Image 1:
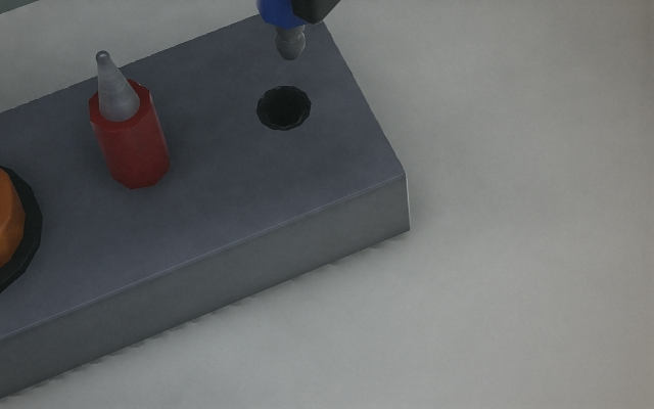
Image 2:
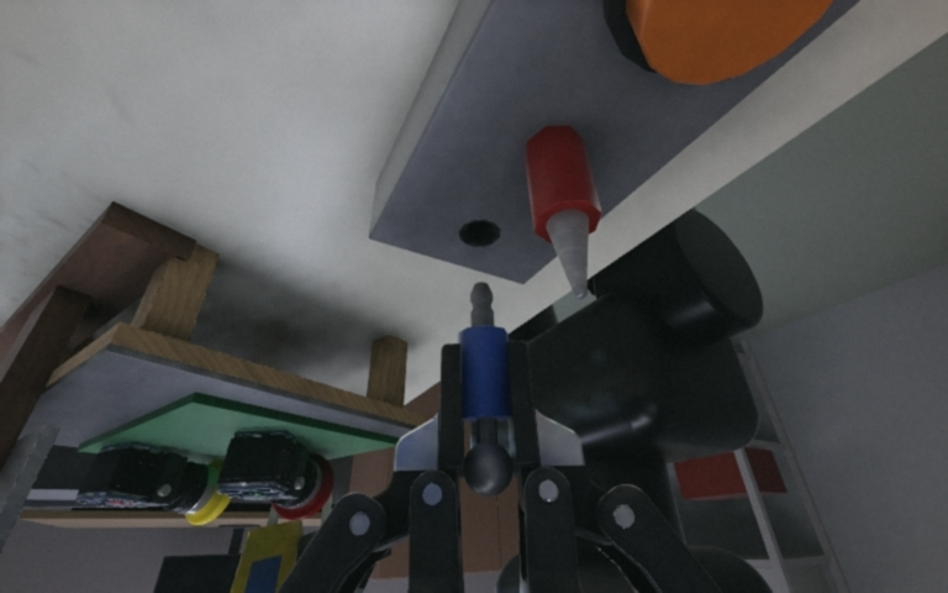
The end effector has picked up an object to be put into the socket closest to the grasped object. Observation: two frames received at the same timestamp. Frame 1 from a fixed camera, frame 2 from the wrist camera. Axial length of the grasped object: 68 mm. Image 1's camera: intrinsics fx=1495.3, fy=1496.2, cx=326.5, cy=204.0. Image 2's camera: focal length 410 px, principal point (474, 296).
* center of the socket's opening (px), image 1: (283, 107)
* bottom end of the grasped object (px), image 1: (290, 54)
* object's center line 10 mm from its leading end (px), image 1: (289, 28)
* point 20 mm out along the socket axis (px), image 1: (275, 64)
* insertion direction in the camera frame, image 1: [0.09, 0.52, 0.85]
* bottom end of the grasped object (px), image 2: (481, 284)
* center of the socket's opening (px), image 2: (479, 234)
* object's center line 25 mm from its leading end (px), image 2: (483, 353)
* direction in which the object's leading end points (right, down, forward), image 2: [-0.03, -0.92, 0.39]
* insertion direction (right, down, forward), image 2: [-0.03, -0.86, 0.52]
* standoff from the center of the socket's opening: 18.0 mm
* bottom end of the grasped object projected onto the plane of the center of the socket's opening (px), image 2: (479, 244)
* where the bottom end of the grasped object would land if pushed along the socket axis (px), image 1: (297, 93)
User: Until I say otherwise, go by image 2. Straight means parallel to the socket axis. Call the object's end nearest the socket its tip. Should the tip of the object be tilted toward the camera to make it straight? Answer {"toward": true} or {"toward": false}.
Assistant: {"toward": false}
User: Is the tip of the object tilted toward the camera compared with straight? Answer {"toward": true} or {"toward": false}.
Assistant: {"toward": true}
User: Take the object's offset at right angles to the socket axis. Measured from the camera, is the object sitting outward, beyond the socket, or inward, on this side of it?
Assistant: Outward
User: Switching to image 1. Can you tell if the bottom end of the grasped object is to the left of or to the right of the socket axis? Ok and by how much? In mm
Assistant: 4.4 mm right
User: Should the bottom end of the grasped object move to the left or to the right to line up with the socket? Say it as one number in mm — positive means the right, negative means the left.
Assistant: -4.4
